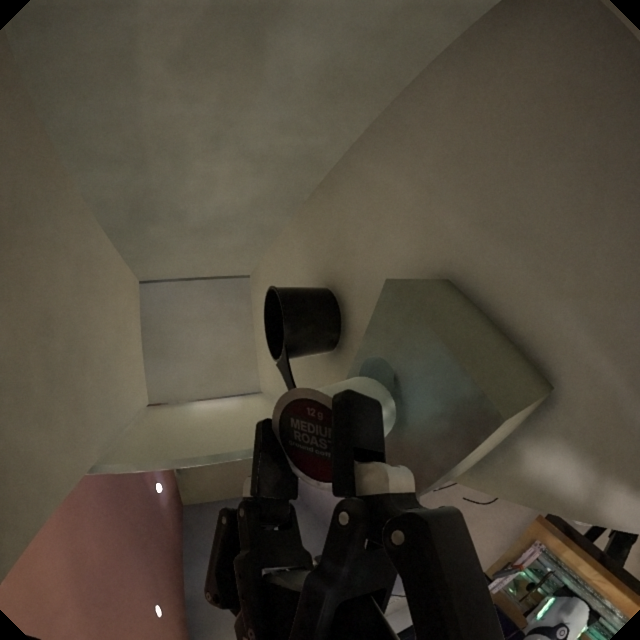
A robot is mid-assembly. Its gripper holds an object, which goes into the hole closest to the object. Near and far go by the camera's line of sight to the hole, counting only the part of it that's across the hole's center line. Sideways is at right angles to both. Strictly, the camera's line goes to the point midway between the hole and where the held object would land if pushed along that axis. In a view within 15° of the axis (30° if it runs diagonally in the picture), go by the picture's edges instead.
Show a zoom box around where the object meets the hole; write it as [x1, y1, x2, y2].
[250, 270, 450, 470]
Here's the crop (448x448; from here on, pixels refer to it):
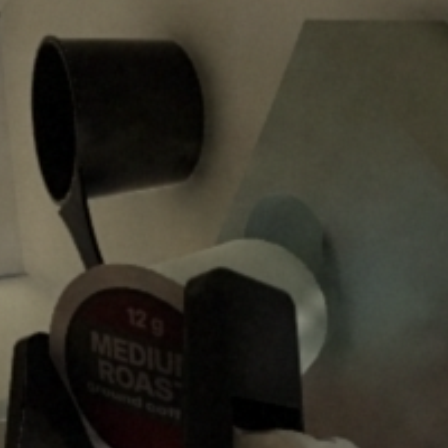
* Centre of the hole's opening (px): (286, 275)
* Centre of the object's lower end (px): (260, 309)
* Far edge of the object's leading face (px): (204, 327)
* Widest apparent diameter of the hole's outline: 166 px
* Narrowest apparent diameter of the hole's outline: 93 px
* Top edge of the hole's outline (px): (266, 193)
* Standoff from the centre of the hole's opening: 8.8 mm
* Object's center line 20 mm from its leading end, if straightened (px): (184, 327)
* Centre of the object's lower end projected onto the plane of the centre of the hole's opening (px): (290, 301)
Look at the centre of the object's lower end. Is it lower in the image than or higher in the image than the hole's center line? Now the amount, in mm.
6.4 mm lower
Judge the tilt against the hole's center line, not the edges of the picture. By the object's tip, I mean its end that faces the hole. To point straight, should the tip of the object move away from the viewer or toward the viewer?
toward
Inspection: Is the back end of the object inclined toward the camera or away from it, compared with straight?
The back end is inclined 25.7° toward the camera.
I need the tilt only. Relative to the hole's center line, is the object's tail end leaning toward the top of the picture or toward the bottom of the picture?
Down
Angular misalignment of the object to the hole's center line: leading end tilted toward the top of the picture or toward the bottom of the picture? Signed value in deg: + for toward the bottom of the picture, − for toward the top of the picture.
-11.4
